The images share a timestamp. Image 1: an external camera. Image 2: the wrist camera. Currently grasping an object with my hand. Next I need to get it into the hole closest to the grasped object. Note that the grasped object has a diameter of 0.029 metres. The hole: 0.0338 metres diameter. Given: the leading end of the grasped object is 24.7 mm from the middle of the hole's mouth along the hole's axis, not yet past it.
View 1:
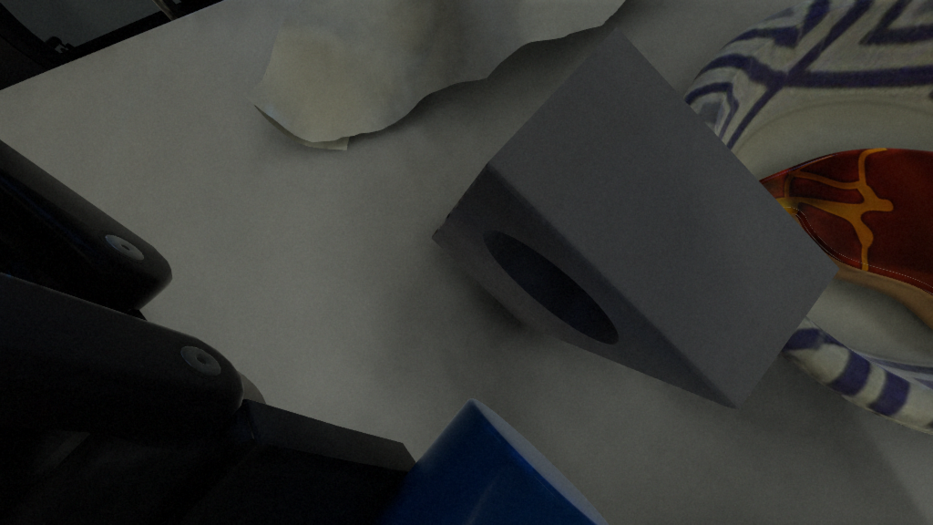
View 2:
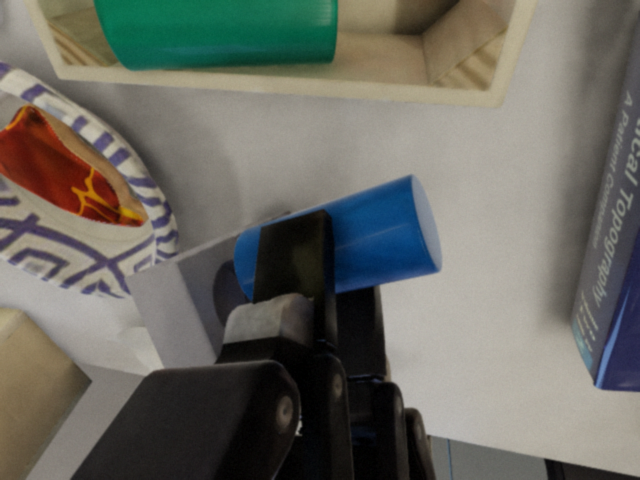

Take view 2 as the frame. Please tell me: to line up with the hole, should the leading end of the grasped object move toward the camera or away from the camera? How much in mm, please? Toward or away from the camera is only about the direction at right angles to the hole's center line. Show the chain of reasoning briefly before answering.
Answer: View 2: leading end at (260, 267), hole at (241, 297)
View 1: leading end at (538, 459), hole at (545, 287)
Let g be the gap along the axis, d the offset away from view 2's camera, and s the offset downward in view 2
s ≈ -9.7 mm
In view 2 it looks 8.6 mm out along the axis: 0.78 g + 0.63 d + 0.02 s = 8.6
In view 1 it looks 22.0 mm out along the axis: 0.97 g + 0.19 d - 0.12 s = 22.0
Solving: g = 24.7 mm, d = -16.7 mm
=> Away, 16.7 mm
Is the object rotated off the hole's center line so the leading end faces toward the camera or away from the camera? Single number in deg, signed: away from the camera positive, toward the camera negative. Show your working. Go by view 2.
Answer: Leading end at (260, 267)
50 mm back along its center line: (394, 231)
If it were straight, that would be at (395, 232)
The difference has a component of 0.9 px toward the camera
At about 0.78 px/mm, that's 0.9 / 0.78 = 1.2 mm
Its rear end leans asin(1.2 / 50) = 1° that way, so its leading end points away from the camera
=> +1
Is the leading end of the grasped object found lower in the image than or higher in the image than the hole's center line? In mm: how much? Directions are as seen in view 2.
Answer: Higher, 9.7 mm
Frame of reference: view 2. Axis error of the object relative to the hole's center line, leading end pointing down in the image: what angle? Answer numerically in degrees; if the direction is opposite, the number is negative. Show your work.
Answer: Leading end at (260, 267)
50 mm back along its center line: (394, 231)
If it were straight, that would be at (395, 232)
The difference has a component of 1.0 px up in the image
At about 3.36 px/mm, that's 1.0 / 3.36 = 0.3 mm
Its rear end leans asin(0.3 / 50) = 0° that way
=> 0
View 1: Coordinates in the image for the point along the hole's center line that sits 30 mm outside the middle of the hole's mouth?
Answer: (445, 403)
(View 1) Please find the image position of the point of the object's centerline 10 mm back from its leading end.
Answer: (498, 511)
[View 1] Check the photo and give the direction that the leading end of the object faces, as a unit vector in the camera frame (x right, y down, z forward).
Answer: [0.66, -0.74, 0.16]
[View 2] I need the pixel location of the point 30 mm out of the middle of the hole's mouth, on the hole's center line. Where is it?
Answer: (301, 284)
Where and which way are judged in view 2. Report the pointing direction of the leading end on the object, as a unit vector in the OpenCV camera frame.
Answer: [-0.86, 0.25, 0.44]
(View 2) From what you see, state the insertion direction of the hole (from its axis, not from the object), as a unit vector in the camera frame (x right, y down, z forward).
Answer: [-0.88, 0.24, 0.42]
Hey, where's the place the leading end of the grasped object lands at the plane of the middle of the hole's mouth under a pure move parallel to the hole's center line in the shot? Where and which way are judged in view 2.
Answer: (209, 280)
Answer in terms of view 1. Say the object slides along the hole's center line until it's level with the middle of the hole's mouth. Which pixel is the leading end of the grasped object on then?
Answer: (630, 343)
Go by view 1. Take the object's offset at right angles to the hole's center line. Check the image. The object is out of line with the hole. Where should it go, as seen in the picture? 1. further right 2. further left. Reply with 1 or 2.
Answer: 2
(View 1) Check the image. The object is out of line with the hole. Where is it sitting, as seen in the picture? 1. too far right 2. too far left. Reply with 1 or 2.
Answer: 1
